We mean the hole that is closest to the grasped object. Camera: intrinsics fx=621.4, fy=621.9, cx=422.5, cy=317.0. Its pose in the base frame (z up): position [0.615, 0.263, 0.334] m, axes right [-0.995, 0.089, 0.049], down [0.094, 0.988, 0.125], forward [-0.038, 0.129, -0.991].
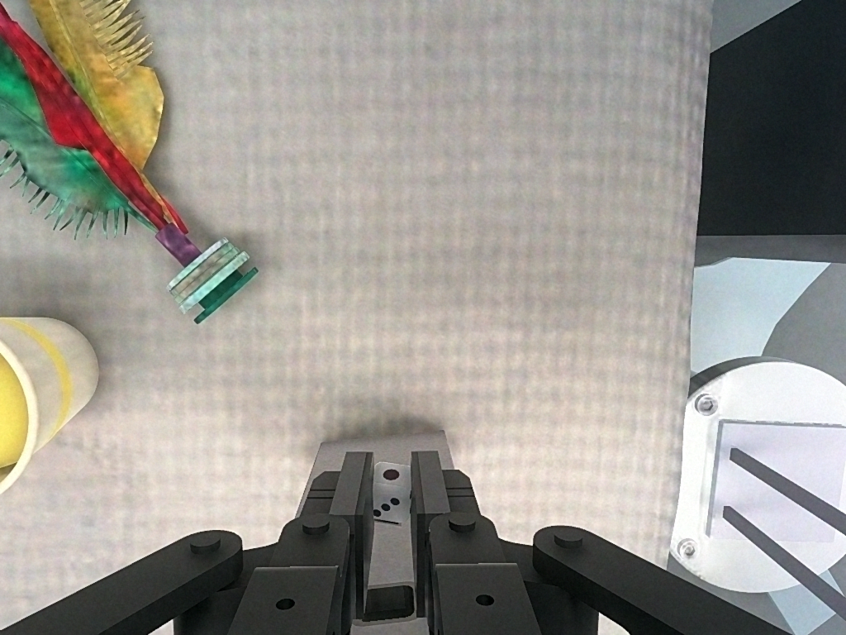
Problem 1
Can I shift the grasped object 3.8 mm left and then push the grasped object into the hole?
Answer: Not yet. Swing the grasped object's rear end 4° left and 20° to the far side, pivoting on its leading end. Roll it 15° counterclockwise, as seen from its rear end. Then make that move, and slide it straight in.
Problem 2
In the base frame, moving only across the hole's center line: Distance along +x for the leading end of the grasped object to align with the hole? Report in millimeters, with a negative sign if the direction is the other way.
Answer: 3.8
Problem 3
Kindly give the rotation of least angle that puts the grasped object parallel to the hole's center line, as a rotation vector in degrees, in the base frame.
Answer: [19, 0, 5]
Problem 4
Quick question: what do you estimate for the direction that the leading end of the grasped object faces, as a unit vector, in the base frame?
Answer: [0.08, 0.94, -0.33]
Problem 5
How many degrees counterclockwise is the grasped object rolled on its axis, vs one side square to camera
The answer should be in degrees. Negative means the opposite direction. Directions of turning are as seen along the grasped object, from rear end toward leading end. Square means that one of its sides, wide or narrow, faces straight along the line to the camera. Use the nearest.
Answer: -15
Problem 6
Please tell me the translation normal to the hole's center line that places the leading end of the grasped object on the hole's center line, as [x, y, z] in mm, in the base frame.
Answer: [3.8, 0.0, -0.1]
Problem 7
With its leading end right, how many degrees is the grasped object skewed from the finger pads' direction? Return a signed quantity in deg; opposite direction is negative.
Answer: 0
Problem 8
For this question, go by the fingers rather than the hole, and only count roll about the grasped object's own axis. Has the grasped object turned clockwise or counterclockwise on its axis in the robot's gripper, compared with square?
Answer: clockwise
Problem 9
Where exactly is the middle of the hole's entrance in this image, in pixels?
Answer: (386, 602)
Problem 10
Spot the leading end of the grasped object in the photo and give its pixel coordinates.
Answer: (391, 508)
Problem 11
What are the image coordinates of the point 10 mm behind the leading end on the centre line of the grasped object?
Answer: (391, 478)
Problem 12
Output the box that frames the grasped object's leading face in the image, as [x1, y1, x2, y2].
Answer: [365, 491, 416, 527]
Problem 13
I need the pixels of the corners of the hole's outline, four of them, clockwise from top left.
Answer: (359, 590), (413, 584), (414, 616), (356, 622)
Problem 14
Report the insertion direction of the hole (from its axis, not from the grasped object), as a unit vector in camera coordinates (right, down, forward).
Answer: [0.09, 0.99, 0.13]
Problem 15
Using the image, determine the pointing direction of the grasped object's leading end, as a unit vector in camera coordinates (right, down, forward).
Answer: [-0.02, 0.89, 0.45]
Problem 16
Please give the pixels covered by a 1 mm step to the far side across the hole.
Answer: 2.2
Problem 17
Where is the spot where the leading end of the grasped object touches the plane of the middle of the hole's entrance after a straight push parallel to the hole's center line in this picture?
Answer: (400, 601)
